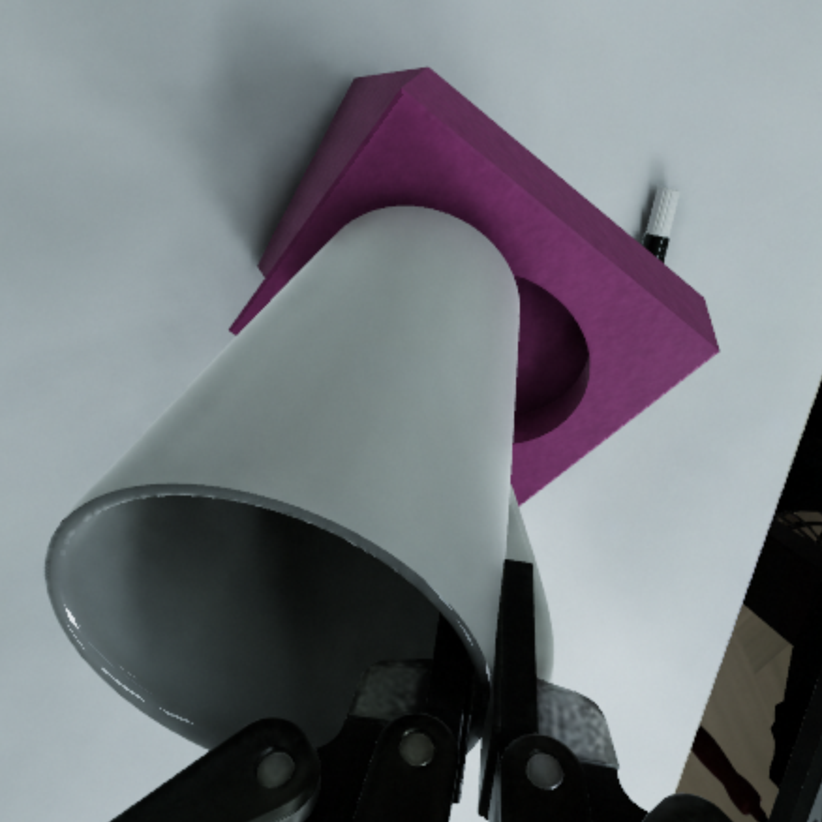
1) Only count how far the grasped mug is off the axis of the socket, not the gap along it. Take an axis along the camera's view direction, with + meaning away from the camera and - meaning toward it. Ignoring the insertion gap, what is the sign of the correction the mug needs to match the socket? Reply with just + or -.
+
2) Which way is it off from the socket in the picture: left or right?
Left
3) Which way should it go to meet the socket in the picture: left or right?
Right
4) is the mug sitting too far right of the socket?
no
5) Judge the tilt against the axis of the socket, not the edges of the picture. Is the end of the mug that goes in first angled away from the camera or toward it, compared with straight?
toward
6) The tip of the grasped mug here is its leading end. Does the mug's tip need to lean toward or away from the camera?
It needs to lean away from the camera.
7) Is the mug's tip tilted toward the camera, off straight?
Yes.
